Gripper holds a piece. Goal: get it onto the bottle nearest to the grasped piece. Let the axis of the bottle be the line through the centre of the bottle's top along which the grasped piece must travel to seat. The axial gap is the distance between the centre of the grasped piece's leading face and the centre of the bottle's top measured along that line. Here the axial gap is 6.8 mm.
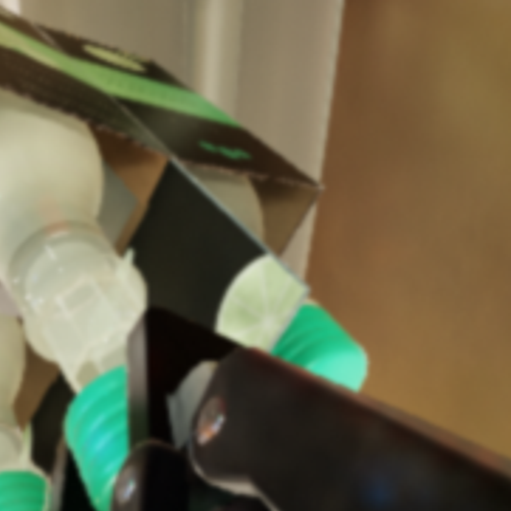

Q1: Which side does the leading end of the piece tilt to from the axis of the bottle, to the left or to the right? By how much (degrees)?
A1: Right, 6°

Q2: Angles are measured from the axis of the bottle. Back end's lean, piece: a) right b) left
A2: b

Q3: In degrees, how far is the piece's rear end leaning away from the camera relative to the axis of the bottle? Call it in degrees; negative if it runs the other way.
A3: 1

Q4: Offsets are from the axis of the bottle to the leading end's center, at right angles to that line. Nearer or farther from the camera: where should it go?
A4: nearer
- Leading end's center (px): [132, 406]
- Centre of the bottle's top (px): [120, 365]
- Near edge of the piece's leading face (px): [107, 367]
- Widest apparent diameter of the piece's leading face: 145 px
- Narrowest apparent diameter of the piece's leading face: 84 px
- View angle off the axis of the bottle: 50°
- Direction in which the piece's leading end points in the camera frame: [-0.37, -0.58, 0.73]
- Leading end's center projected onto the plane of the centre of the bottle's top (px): [116, 381]
